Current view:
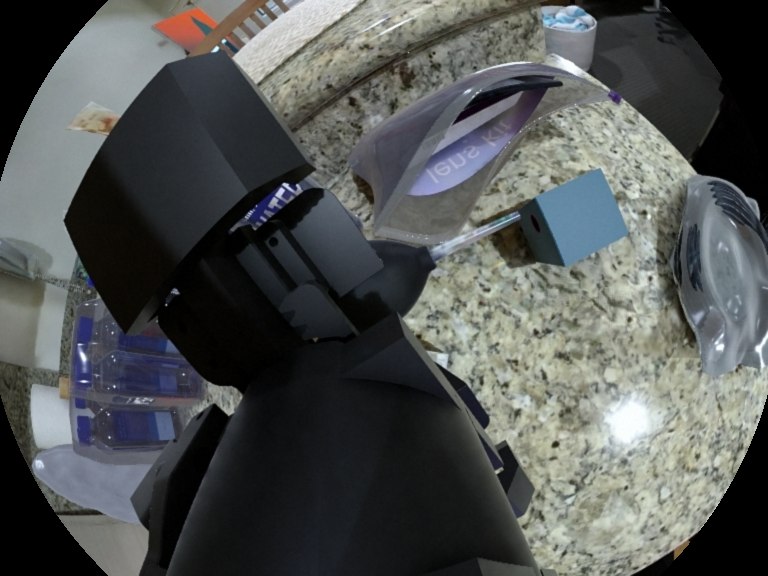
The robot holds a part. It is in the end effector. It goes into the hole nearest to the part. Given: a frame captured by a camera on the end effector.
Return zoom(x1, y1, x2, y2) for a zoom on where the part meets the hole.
zoom(460, 150, 560, 250)
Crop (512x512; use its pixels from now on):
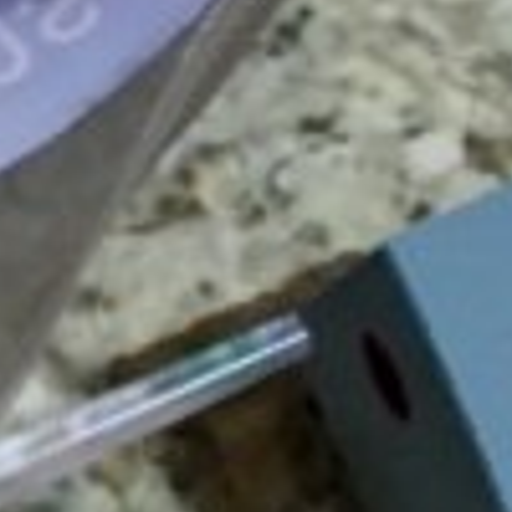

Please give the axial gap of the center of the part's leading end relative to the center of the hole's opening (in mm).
6.8 mm

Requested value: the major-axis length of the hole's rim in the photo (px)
98 px

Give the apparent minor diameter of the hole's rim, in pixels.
25 px

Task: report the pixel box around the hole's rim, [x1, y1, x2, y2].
[362, 332, 409, 422]

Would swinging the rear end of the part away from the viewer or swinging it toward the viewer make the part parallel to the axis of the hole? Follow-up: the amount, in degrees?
Away, 1 deg

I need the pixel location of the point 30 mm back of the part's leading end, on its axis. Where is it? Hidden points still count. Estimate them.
(65, 445)

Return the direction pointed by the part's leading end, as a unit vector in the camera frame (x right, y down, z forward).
[0.86, -0.41, -0.30]

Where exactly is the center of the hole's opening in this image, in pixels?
(386, 377)

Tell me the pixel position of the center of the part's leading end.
(309, 329)

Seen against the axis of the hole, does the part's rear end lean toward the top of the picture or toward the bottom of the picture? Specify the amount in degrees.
0 deg

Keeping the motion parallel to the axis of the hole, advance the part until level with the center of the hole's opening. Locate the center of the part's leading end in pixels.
(362, 305)

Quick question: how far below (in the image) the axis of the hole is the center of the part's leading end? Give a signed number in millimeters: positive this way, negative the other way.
-8.1

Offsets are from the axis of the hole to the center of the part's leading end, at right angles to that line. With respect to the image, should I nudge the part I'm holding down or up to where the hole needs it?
down

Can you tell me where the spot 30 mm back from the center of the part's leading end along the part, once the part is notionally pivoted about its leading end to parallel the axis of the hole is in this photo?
(64, 444)
